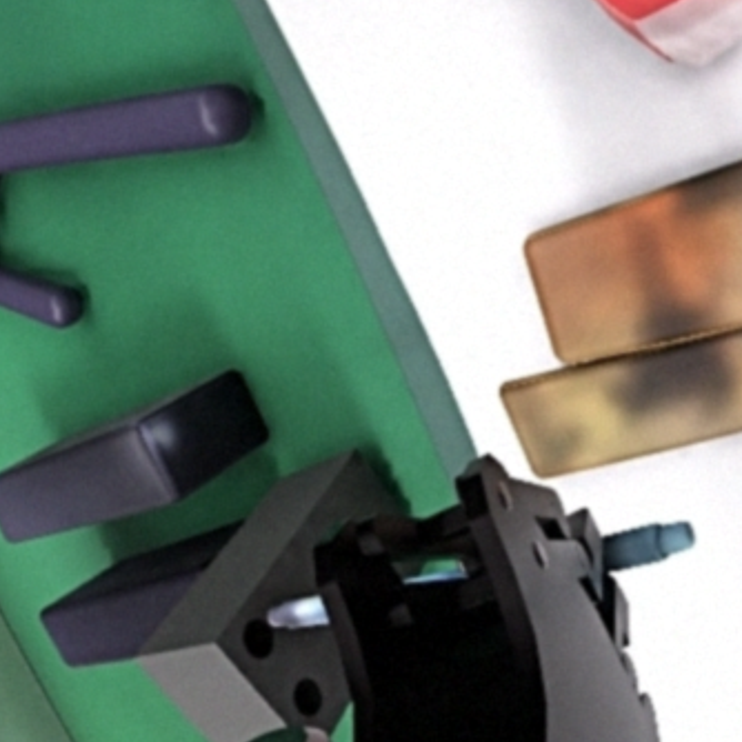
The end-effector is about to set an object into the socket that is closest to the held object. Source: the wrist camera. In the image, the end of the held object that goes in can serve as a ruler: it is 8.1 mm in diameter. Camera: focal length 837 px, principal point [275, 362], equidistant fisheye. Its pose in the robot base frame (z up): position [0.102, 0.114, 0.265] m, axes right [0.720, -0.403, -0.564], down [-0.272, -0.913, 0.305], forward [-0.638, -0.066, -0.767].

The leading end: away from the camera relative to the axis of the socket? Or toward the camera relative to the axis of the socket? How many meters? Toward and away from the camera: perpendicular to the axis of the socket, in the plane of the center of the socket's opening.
Away, 0.0045 m

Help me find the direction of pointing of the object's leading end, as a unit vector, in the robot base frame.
[-0.99, -0.09, -0.10]

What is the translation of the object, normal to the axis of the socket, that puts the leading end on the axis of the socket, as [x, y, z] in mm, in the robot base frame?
[0.4, -3.4, 6.3]

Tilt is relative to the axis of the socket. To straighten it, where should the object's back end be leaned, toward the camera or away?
It should be leaned away from the camera.

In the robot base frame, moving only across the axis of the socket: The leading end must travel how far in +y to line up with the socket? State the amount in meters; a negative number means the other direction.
-0.0034

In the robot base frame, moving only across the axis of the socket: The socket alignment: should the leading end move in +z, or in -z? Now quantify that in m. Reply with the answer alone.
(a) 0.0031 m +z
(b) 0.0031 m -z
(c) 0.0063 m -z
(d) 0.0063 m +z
d

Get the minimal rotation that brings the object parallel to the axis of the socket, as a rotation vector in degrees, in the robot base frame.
[-1, 5, 1]

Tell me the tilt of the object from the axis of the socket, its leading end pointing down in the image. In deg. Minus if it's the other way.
-3.0

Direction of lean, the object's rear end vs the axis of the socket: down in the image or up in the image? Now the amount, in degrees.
Down, 3.0 degrees
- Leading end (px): [275, 616]
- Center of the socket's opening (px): [258, 639]
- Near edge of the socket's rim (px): [243, 642]
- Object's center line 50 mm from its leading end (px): [396, 597]
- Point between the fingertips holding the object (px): [572, 561]
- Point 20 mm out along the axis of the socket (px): [305, 629]
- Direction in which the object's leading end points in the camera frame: [-0.62, 0.32, 0.71]
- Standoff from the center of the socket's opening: 0.0044 m
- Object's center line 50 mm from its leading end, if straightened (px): [403, 585]
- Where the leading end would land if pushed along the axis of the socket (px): [265, 618]
